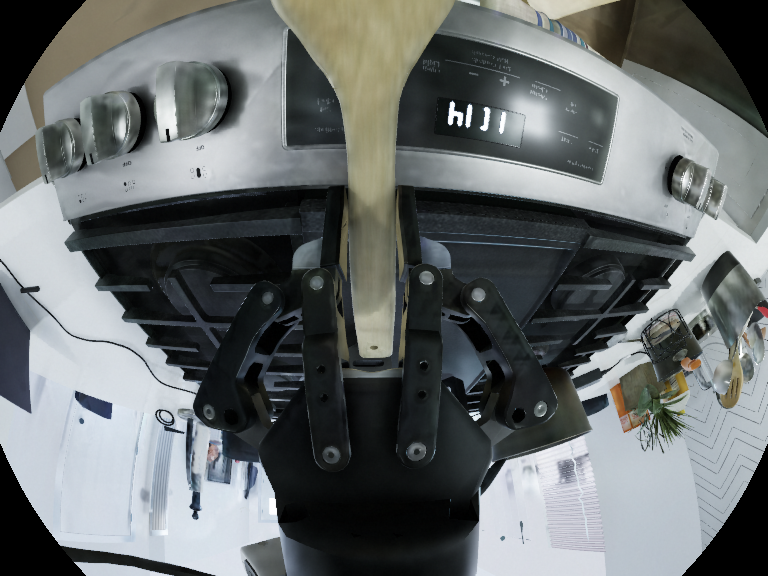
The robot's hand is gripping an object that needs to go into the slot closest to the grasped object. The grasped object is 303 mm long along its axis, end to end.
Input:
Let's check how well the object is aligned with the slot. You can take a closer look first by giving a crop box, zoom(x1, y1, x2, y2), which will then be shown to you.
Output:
zoom(340, 270, 450, 380)
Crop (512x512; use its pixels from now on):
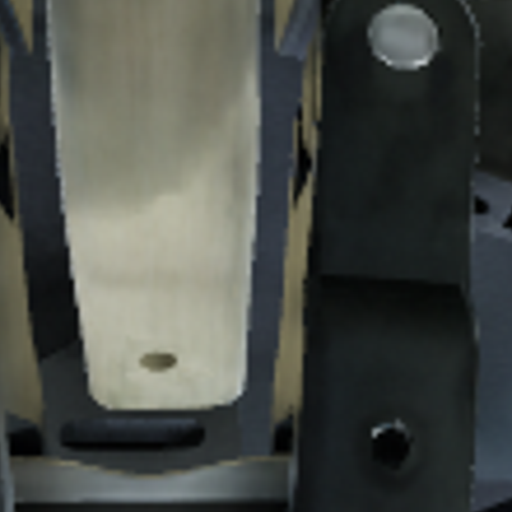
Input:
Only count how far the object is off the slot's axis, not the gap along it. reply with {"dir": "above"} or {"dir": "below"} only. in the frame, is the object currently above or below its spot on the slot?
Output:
{"dir": "above"}
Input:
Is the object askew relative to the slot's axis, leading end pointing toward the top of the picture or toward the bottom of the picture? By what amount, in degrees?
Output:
Down, 18°
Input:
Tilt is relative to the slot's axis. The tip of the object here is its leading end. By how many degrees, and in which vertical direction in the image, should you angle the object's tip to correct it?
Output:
18° up
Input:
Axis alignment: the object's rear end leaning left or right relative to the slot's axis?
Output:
Left
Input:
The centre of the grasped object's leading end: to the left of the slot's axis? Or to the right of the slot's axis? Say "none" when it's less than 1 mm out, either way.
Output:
Right
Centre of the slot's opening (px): (132,434)
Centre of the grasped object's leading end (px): (167,396)
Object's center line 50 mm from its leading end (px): (160,239)
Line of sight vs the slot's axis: 11°
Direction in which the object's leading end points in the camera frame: [0.00, 0.65, 0.76]
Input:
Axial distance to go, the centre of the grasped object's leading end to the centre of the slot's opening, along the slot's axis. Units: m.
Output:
Unclear when looking along the axis: roughly 0.0000 to 0.0260 m. A side view would help.
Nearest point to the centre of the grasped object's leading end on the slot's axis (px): (143,425)
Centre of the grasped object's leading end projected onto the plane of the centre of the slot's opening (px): (155,408)
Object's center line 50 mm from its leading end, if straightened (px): (229,341)
